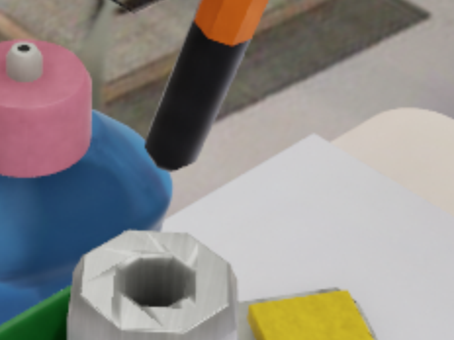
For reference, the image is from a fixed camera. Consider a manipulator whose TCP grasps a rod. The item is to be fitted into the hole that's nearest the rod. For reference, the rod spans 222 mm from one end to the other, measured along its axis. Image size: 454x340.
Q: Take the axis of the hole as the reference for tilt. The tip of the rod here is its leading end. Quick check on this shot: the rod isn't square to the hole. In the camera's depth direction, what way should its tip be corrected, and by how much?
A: Toward the camera, 15°

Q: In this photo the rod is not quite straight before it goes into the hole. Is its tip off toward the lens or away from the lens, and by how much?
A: Away from the lens, 15°

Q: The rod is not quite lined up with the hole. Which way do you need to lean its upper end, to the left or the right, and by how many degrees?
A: To the left, 12°

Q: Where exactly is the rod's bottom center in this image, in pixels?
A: (166, 159)

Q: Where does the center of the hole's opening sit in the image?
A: (155, 278)

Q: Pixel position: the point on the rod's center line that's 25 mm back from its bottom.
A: (218, 36)

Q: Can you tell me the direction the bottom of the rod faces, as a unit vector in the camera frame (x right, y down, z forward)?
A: [-0.25, 0.56, 0.79]

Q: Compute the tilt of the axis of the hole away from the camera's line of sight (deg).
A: 48°

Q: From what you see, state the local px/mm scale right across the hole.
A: 7.1

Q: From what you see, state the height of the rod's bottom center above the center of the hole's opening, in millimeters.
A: 22.0 mm

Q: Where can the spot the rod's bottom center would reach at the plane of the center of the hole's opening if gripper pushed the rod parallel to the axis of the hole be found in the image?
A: (159, 282)
